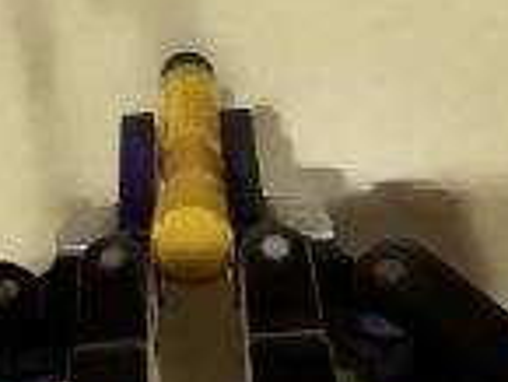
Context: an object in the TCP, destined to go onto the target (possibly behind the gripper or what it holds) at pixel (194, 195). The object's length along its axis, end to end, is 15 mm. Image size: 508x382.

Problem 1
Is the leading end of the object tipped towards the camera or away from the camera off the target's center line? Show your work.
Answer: If it were straight, the object would be seen about 30° from end-on
It's seen about 22° from end-on
Its back end leans 30 - 22 = 8° towards the camera, so its leading end points away from the camera
So: away

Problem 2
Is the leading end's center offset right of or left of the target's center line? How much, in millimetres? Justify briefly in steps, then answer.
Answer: Leading end at [191, 216], target at [194, 195]
Gap along the axis ≈ 2.4 mm
Pushed straight on, it lands at [190, 209]
Its miss has a component of 4.2 px left
Scale that way ≈ 5.1 px/mm
Offset = 4.2 / 5.1 = 0.8 mm
So: left, 0.8 mm

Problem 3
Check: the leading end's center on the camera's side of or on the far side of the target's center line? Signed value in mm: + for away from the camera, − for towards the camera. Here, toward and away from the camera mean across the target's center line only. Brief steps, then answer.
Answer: Leading end at [191, 216], target at [194, 195]
Gap along the axis ≈ 2.4 mm
Pushed straight on, it lands at [190, 209]
Its miss has a component of 13.9 px away from the camera
Scale that way ≈ 4.53 px/mm
Offset = 13.9 / 4.53 = 3.1 mm
So: 3.1
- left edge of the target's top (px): [164, 197]
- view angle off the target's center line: 29 degrees
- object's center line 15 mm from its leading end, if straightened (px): [193, 259]
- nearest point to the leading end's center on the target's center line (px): [194, 201]
